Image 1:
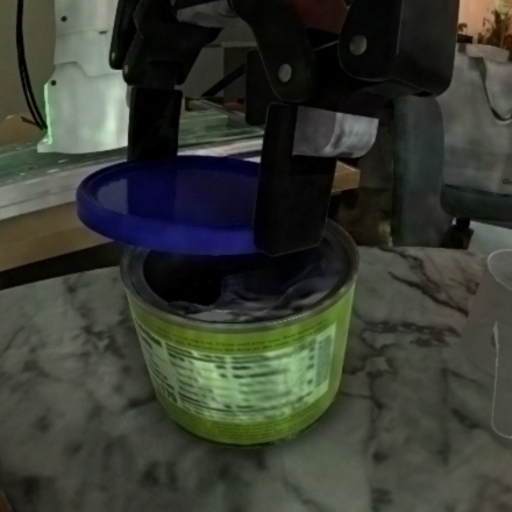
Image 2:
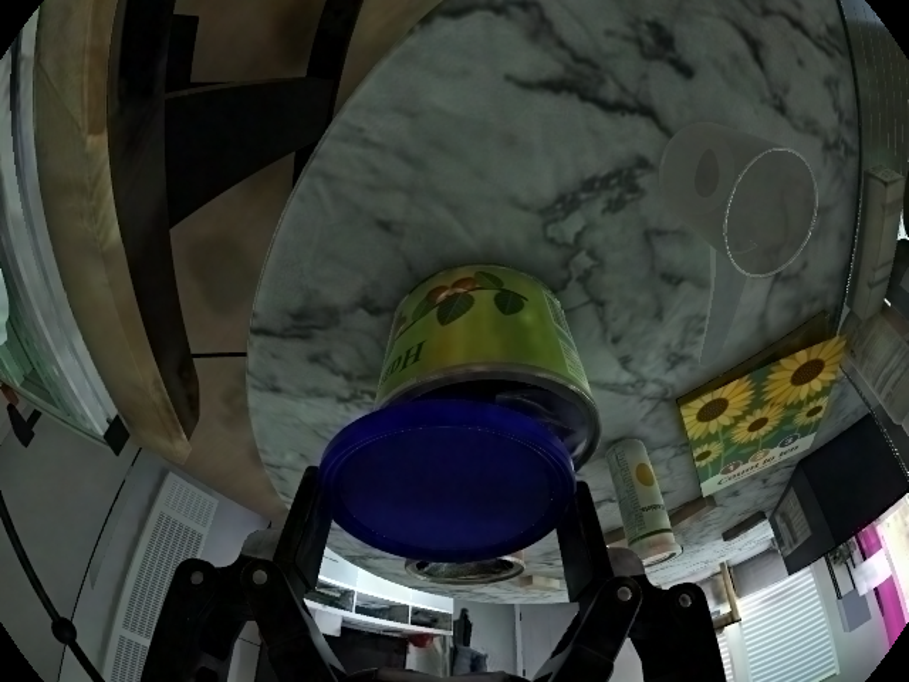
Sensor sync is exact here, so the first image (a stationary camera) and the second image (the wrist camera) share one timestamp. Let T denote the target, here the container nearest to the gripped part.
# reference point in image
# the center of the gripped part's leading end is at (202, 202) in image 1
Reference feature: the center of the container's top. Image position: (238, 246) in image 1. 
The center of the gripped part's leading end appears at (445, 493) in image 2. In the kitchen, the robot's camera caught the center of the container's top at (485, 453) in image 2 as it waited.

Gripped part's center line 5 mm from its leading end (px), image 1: (203, 188)
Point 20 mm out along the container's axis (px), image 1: (237, 192)
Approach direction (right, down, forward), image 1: [-0.05, 0.87, 0.48]
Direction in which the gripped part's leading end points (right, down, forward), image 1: [-0.14, 0.91, 0.39]
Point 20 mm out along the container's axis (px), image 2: (488, 504)
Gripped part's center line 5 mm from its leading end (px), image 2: (445, 505)
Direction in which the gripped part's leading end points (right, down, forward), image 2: [0.01, -0.52, 0.85]
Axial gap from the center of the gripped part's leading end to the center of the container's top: 14 mm
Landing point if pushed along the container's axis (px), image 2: (446, 460)
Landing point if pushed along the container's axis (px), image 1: (205, 237)
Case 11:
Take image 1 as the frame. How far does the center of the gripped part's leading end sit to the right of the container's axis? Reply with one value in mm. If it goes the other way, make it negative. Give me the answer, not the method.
-12
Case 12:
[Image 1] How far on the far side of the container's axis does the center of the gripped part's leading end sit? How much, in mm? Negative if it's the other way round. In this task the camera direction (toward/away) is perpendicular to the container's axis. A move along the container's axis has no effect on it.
8
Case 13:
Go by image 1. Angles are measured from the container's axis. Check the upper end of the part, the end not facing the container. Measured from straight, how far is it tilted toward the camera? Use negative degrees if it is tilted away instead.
-5°
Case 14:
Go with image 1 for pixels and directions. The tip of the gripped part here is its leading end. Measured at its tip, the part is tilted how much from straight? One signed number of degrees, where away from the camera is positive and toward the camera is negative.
-5°
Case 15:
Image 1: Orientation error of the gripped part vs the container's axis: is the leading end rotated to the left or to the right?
Left
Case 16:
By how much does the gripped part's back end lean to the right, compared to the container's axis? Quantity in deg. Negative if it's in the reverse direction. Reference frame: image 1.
6
